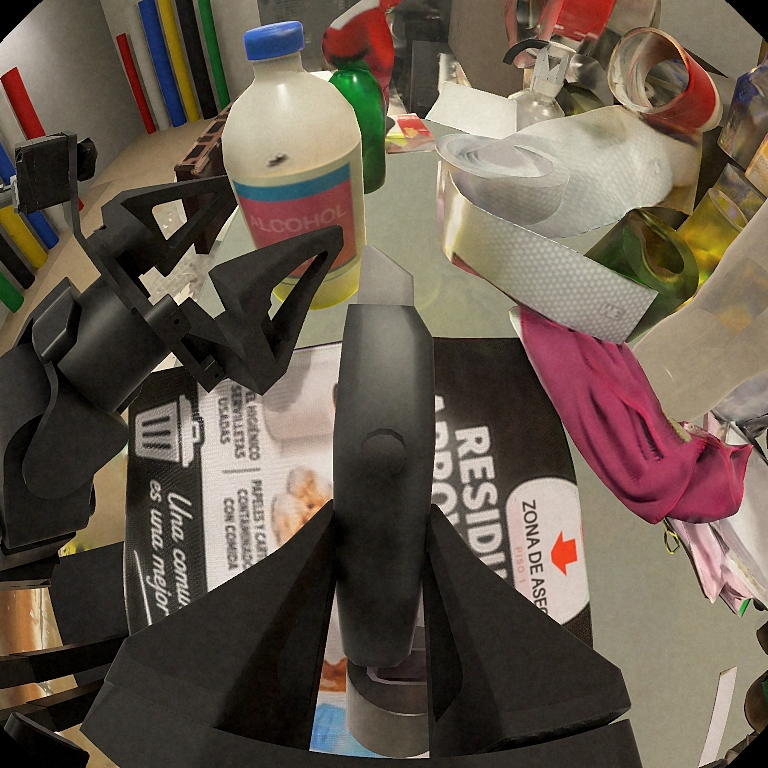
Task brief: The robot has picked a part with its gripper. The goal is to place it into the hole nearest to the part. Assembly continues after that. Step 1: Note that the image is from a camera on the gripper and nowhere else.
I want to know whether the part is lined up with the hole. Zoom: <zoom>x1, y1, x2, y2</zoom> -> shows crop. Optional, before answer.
<zoom>160, 360, 510, 710</zoom>
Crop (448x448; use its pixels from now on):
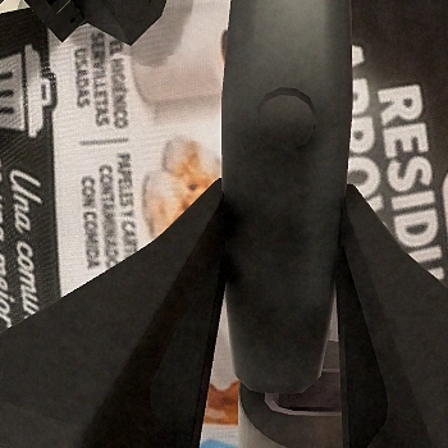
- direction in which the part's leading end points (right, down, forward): [-0.04, 0.99, 0.13]
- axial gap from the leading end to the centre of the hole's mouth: 0.4 mm
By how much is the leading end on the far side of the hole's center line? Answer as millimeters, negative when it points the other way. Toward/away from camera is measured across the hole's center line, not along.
+1.9
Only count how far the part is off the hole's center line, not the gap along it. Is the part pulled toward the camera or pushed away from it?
pushed
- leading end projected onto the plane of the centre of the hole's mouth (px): [276, 381]
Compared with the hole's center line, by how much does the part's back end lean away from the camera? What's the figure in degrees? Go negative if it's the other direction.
0
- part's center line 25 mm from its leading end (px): [279, 326]
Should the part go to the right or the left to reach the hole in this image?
The right
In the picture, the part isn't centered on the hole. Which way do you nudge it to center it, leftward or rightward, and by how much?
Rightward, 12.7 mm
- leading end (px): [276, 381]
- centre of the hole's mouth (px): [318, 391]
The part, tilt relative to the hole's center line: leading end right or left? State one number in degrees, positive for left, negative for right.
-1
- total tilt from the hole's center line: 1°
